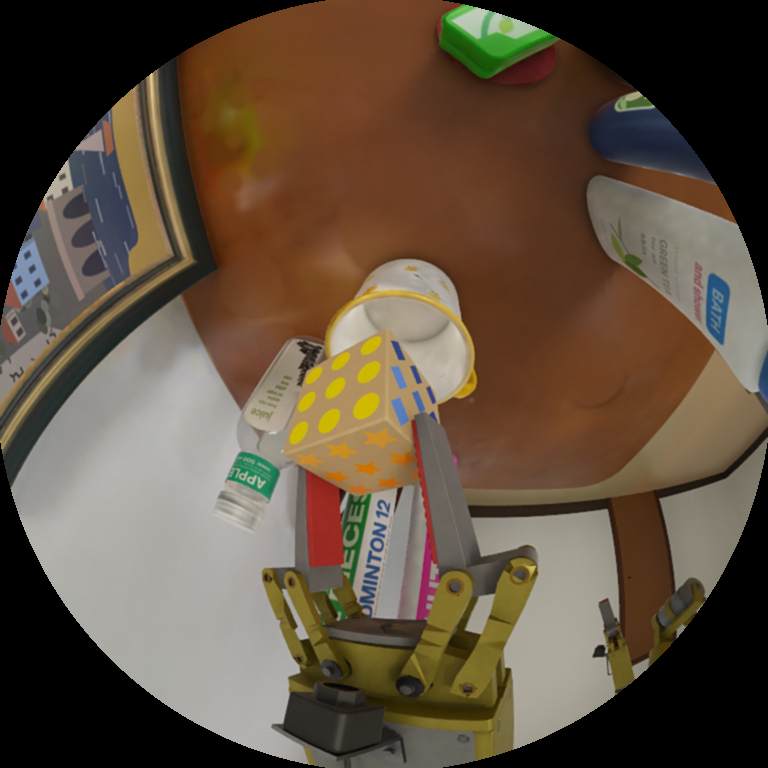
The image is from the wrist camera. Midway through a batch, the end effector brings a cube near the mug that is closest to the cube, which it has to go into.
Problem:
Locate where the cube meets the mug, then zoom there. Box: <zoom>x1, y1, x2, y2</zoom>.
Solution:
<zoom>210, 220, 510, 520</zoom>
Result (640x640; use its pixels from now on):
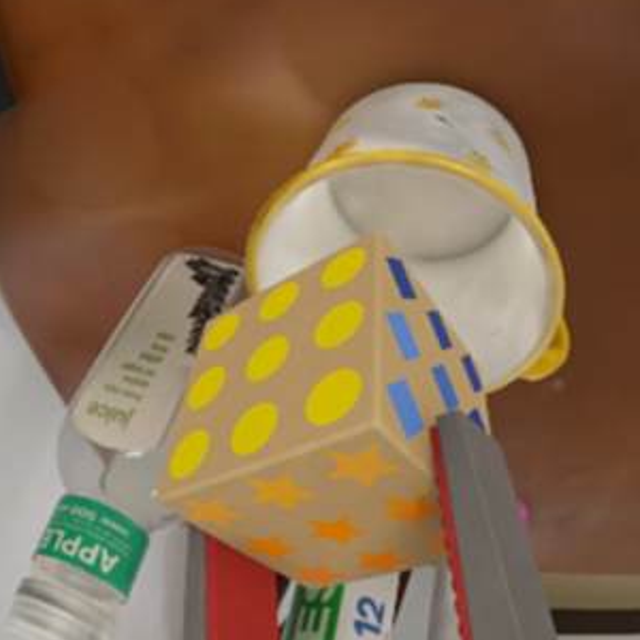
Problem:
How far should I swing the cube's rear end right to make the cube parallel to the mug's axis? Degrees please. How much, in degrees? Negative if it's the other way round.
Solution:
-8
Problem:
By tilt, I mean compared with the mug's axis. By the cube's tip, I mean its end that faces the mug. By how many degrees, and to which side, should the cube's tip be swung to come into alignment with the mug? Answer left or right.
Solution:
8 degrees, right
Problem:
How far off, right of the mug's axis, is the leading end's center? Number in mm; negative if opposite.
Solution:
-12.4
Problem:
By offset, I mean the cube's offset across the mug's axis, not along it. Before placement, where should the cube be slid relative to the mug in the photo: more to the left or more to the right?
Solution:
It should be slid more to the right.
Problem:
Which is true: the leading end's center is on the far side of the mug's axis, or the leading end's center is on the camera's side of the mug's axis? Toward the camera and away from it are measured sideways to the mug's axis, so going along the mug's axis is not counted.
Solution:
camera's side
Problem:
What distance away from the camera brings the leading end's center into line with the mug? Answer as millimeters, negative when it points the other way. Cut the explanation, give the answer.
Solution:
5.9
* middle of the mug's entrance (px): (399, 300)
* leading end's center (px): (346, 344)
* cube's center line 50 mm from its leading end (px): (336, 507)
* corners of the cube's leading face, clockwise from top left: (204, 320), (379, 226), (481, 367), (323, 428)
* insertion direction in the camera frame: [0.15, -0.69, 0.70]
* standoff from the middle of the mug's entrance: 30.4 mm
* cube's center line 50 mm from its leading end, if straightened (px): (304, 503)
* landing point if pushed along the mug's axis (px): (364, 277)
